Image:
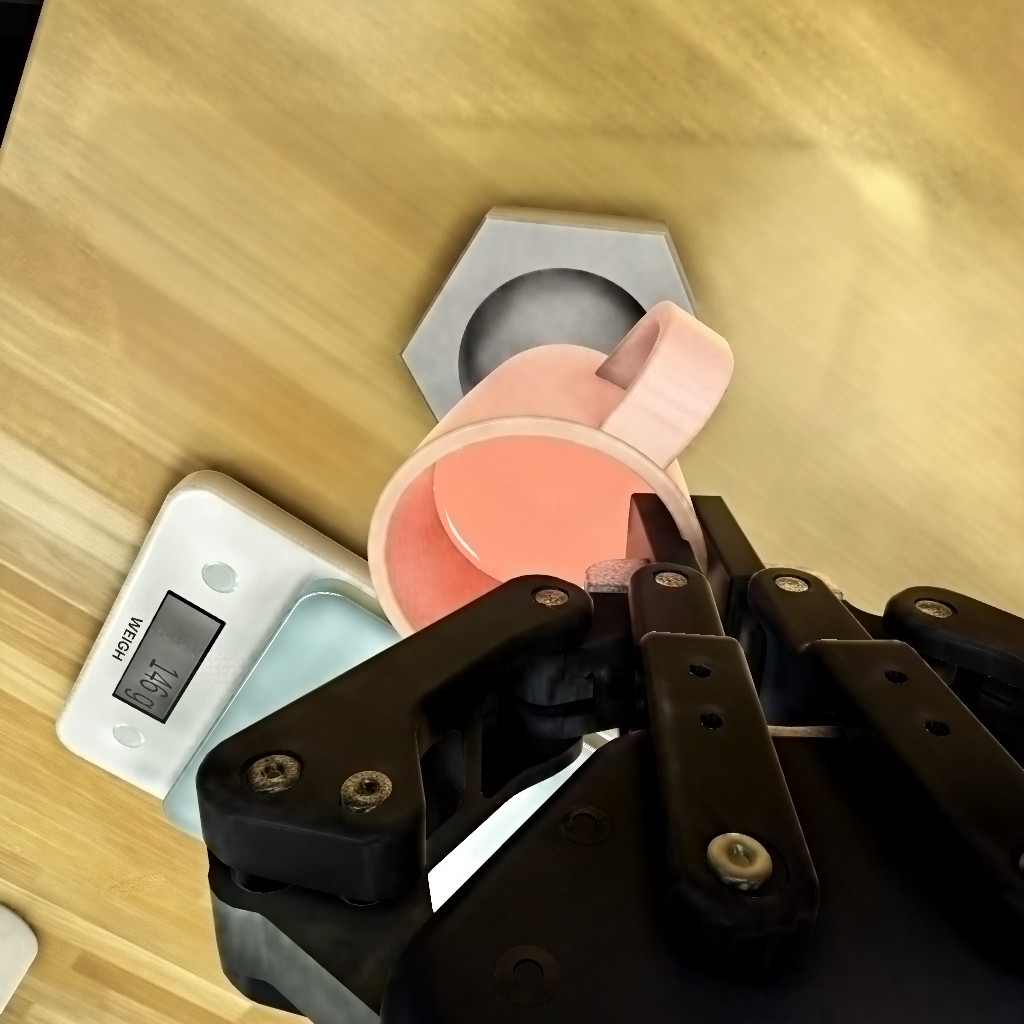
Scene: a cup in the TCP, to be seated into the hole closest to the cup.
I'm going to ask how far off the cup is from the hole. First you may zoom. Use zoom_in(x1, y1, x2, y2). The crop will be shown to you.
zoom_in(410, 200, 870, 660)
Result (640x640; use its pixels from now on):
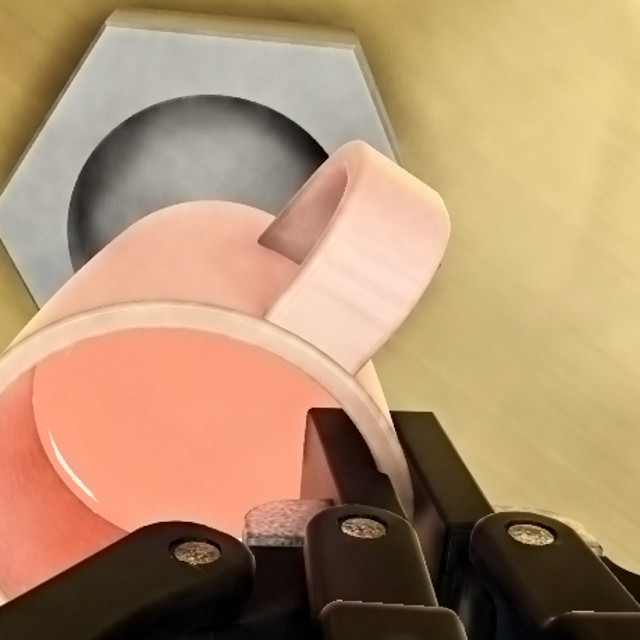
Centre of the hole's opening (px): [208, 240]
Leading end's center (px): [212, 322]
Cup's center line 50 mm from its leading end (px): [183, 461]
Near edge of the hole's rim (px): [241, 98]
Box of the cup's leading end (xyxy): [87, 198, 342, 433]
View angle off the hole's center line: 21°
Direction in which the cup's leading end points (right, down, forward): [0.14, -0.49, 0.86]
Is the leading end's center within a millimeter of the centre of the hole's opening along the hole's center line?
No
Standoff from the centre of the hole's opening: 15 mm
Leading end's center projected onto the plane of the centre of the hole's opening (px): [219, 291]
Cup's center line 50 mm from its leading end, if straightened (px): [182, 462]
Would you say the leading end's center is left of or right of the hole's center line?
Right
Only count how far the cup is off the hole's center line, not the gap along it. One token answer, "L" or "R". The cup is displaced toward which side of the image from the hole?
R
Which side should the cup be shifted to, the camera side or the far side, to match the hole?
The camera side, 10 mm.
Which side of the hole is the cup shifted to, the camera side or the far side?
The far side, 10 mm.
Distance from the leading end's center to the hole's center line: 11 mm
